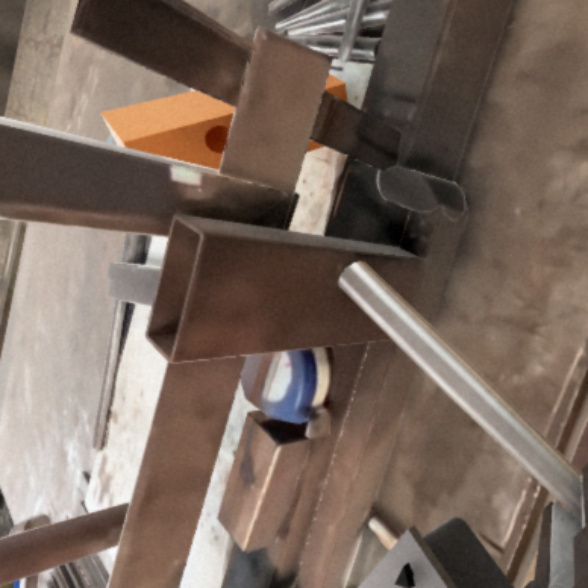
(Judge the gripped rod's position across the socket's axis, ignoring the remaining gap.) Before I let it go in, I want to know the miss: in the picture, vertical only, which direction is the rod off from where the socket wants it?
Down

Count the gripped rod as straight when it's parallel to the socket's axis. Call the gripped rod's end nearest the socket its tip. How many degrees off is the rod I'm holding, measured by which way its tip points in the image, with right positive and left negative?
-4°

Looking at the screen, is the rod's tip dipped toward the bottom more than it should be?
No

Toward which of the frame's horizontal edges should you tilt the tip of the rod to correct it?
Toward the bottom edge

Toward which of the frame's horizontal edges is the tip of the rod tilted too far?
Toward the top edge
